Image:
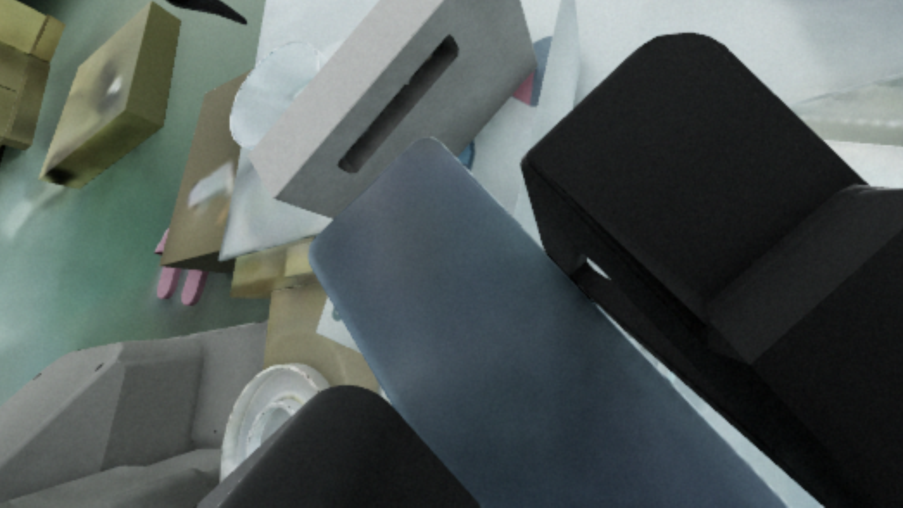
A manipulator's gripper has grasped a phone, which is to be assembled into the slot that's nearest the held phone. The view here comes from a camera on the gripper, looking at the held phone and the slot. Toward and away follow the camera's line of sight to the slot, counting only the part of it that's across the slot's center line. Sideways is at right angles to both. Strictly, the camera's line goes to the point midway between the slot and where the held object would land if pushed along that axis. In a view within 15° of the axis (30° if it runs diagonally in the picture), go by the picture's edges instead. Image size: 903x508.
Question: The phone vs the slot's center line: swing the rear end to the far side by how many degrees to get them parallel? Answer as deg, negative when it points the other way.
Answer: -9
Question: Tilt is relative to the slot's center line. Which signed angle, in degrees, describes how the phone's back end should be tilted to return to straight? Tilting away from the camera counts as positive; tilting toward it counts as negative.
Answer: -9°
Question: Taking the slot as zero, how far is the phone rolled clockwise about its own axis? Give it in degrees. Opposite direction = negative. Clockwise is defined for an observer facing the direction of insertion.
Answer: 0
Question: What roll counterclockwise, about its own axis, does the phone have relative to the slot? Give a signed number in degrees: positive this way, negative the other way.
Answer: 0
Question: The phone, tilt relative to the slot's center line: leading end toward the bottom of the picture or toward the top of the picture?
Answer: Up
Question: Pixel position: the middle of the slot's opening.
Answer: (399, 107)
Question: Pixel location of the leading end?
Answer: (366, 191)
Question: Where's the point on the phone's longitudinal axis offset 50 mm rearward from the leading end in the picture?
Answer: (441, 290)
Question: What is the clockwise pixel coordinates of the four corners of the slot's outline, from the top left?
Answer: (450, 31), (461, 52), (353, 176), (334, 165)
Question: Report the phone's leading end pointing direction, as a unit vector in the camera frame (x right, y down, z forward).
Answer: [-0.62, -0.69, 0.36]
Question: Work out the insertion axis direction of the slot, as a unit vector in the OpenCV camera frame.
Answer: [-0.64, -0.58, 0.51]
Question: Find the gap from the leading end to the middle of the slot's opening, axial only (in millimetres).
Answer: 20.5 mm
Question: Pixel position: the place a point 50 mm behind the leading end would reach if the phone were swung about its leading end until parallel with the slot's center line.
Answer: (441, 280)
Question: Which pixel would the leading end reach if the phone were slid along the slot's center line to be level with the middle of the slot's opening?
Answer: (344, 165)
